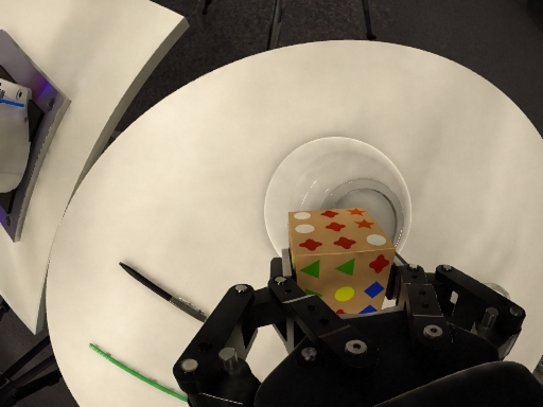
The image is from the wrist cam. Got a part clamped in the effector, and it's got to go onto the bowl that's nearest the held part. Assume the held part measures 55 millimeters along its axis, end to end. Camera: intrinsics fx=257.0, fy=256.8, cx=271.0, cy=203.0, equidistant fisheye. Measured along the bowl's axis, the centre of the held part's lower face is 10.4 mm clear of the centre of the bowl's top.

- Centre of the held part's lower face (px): [325, 243]
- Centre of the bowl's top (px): [362, 226]
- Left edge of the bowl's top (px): [325, 227]
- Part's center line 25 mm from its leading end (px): [332, 262]
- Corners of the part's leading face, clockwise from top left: [287, 211], [364, 206], [357, 269], [289, 275]
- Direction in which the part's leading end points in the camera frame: [0.00, -0.38, 0.93]
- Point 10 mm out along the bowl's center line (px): [366, 229]
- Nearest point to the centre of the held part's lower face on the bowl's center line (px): [367, 229]
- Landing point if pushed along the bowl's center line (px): [322, 239]
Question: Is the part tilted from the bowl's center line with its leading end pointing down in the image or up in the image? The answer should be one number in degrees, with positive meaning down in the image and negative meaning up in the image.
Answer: -14.6
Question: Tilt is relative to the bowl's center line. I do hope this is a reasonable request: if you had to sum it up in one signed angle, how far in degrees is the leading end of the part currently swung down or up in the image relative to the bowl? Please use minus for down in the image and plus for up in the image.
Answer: +14.6°
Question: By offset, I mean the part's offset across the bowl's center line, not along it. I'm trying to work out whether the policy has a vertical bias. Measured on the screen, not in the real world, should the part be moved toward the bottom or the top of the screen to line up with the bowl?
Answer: Top
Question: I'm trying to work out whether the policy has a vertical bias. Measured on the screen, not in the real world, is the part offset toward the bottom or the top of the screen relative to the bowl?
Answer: Bottom
